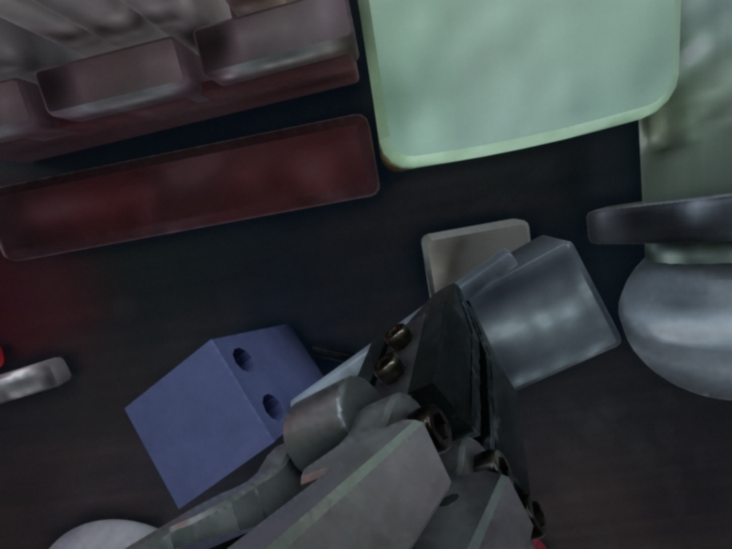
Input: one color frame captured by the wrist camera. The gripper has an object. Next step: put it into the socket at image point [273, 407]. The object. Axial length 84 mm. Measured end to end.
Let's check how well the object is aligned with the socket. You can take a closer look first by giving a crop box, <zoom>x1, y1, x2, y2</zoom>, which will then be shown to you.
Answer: <zoom>240, 310, 390, 460</zoom>
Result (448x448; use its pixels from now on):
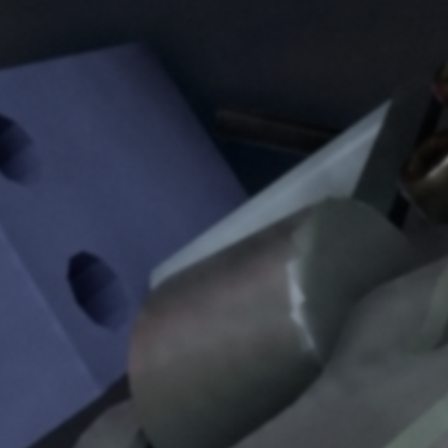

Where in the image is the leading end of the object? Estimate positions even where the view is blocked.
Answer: [166, 295]

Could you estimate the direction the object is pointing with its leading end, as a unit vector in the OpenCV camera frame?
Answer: [-0.78, 0.60, 0.18]

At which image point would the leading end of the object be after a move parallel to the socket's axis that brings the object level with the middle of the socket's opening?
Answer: [151, 306]

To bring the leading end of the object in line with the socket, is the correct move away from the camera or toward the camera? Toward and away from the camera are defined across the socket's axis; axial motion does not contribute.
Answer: toward
